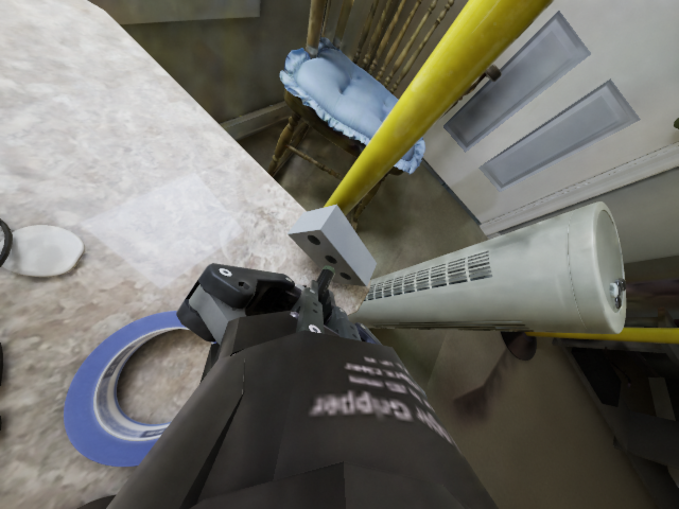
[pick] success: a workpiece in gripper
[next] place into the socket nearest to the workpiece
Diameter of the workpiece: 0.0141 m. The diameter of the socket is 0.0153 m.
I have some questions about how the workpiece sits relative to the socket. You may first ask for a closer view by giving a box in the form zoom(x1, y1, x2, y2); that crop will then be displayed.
zoom(290, 210, 400, 320)
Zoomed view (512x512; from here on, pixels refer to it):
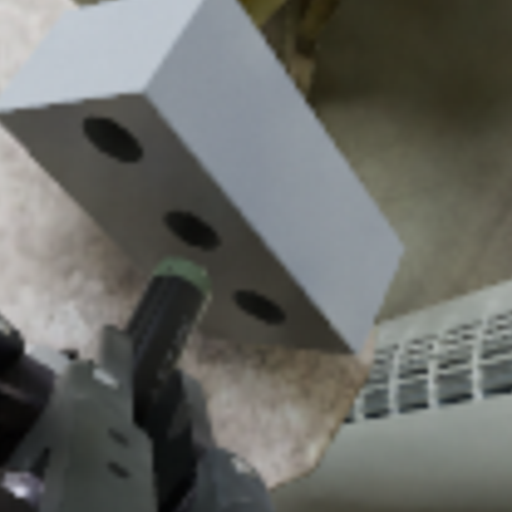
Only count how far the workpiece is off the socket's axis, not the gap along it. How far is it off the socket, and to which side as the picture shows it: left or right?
4 mm to the right
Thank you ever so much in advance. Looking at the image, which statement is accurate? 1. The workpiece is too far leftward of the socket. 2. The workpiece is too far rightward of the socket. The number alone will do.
2
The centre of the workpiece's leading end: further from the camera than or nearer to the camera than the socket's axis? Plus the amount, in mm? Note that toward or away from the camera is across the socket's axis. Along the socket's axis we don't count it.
Can't tell exactly from this view: somewhere between 17 mm nearer and 5 mm nearer. I'd look again from closer, or from another side.
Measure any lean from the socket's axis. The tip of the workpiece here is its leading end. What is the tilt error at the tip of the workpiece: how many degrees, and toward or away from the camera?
15° away from the camera
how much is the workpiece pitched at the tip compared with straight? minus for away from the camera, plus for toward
-15°
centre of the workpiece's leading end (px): (186, 275)
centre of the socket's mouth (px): (191, 230)
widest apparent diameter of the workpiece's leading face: 60 px
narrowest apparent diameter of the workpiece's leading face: 37 px
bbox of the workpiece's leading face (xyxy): [158, 253, 214, 296]
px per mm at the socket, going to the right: 4.1
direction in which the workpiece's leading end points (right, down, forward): [0.32, -0.65, 0.69]
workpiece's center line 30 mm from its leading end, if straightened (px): (123, 387)
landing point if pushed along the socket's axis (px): (212, 227)
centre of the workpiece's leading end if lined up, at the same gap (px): (165, 276)
